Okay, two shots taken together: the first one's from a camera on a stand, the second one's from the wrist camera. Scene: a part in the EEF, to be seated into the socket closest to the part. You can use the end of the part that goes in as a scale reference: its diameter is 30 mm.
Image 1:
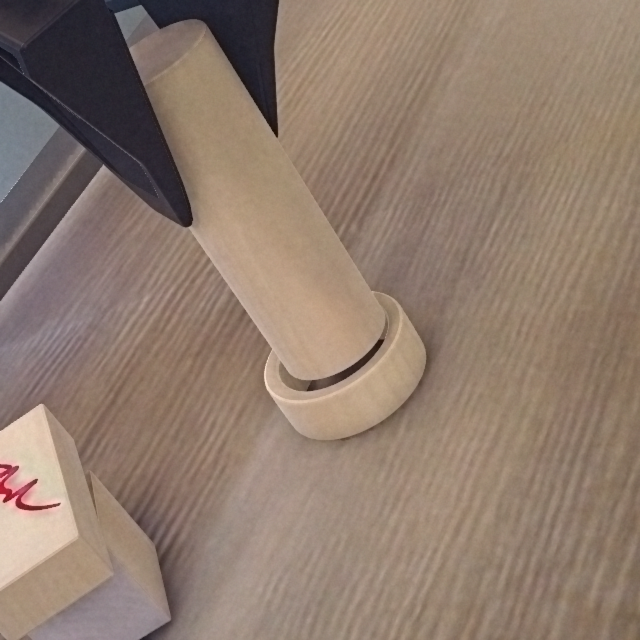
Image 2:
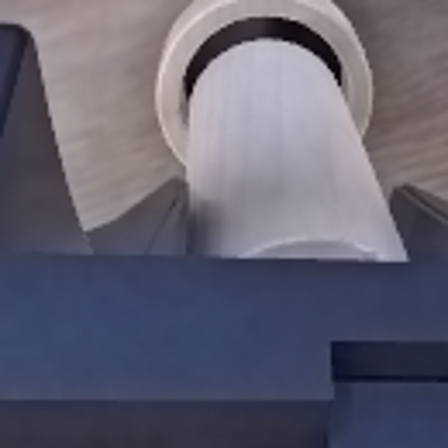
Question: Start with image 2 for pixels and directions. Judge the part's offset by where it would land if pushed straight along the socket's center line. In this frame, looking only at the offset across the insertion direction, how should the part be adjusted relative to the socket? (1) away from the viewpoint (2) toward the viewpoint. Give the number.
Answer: 2
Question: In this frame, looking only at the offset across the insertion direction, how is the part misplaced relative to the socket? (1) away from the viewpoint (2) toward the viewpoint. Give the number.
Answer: 1
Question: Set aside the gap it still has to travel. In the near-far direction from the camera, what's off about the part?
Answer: It's too far from the camera.
